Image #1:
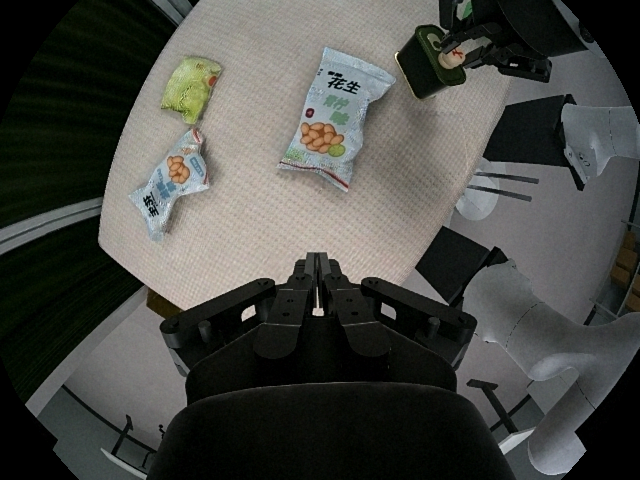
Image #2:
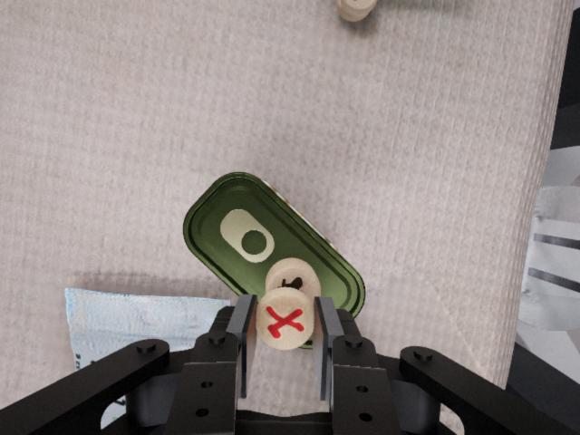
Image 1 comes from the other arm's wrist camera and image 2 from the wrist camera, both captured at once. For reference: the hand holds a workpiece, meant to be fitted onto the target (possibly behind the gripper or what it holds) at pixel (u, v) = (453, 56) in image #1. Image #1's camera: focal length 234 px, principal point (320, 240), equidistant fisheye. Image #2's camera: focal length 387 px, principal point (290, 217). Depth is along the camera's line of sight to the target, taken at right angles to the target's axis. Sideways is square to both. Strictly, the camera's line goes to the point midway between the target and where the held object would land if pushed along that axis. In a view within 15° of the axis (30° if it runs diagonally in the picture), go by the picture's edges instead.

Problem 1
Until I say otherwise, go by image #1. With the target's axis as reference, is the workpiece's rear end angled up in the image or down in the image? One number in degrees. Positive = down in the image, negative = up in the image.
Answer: +1
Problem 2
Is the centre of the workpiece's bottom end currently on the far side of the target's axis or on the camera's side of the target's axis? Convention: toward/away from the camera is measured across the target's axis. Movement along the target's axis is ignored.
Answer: Camera's side
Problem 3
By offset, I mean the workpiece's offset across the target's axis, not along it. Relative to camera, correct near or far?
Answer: Far
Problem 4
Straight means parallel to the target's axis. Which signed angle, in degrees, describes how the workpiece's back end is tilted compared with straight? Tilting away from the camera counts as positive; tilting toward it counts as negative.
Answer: -4°
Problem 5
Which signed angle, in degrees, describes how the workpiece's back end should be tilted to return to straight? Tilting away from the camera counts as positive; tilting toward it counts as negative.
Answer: +4°
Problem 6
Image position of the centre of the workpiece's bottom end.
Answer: (453, 56)
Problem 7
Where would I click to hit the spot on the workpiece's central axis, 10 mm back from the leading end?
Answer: (457, 53)
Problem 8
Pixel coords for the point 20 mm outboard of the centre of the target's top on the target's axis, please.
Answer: (462, 50)
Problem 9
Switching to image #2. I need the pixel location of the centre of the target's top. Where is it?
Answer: (293, 293)
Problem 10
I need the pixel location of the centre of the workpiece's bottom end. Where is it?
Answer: (285, 313)
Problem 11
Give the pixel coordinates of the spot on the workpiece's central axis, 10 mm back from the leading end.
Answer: (285, 323)
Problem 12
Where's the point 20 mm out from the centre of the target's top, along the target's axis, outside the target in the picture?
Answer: (294, 307)
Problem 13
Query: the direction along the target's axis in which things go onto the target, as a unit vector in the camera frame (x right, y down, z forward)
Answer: [-0.01, -0.07, 1.00]
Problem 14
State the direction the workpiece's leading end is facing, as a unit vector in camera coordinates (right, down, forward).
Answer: [0.00, -0.15, 0.99]
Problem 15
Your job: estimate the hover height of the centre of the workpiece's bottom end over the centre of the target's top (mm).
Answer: 7.7
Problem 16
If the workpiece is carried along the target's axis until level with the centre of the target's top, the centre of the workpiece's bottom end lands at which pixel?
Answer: (285, 307)
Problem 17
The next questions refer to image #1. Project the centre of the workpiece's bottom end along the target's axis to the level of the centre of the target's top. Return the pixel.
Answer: (450, 58)
